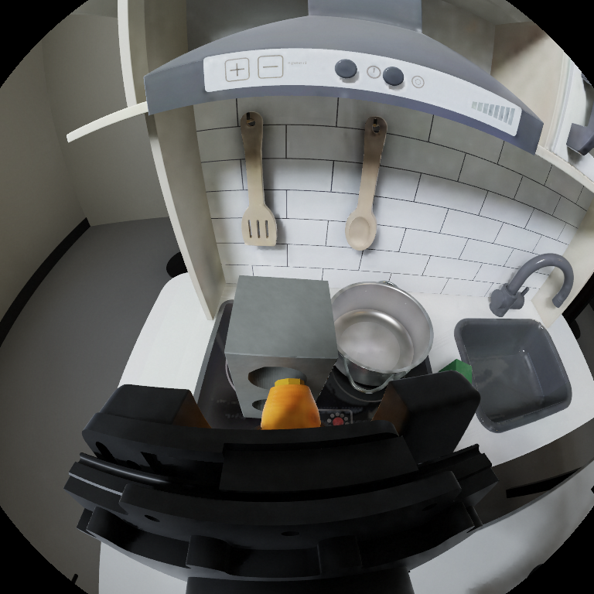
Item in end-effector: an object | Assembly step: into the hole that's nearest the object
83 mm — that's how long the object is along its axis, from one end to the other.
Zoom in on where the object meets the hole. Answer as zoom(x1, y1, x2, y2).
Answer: zoom(220, 330, 380, 490)
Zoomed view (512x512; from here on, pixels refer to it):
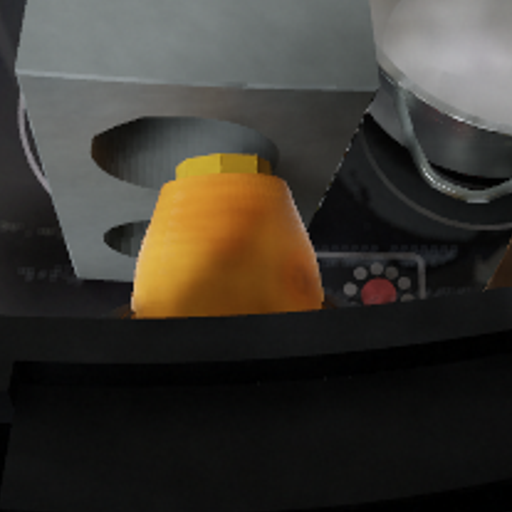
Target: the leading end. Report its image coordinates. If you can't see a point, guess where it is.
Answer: x=223, y=164
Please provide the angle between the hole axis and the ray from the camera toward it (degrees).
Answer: 66°
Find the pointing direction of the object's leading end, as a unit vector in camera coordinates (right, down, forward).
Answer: [-0.04, -0.83, 0.56]
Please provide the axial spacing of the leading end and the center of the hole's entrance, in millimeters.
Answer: 1.7 mm
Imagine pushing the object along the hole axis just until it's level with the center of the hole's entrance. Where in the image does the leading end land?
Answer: x=223, y=157
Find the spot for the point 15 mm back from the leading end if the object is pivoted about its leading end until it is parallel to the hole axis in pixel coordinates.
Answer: x=223, y=234
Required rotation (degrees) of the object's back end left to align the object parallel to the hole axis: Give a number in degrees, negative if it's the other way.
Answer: 2
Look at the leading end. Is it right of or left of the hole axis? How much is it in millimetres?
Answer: Right, 7.9 mm
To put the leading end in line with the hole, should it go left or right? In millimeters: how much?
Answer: Left, 7.9 mm
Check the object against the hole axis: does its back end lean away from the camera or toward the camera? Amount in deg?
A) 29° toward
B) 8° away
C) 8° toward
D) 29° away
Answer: B
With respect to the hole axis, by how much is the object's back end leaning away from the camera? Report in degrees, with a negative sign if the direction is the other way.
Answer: 8
